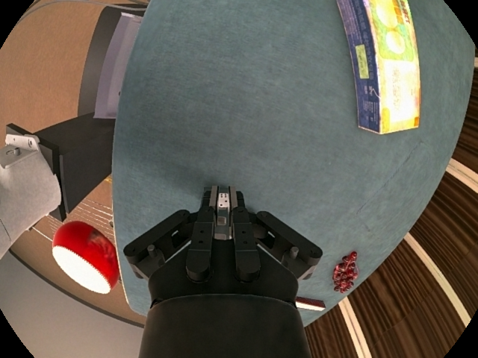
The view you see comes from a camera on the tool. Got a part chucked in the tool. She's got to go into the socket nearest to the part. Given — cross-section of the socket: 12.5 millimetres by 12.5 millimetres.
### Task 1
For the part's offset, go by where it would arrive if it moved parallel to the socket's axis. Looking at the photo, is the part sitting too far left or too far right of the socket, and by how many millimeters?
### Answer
Too far right, 4.0 mm

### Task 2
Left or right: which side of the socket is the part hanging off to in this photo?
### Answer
right

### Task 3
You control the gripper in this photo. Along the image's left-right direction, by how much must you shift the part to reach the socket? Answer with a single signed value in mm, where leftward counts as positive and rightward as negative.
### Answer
+4.0 mm
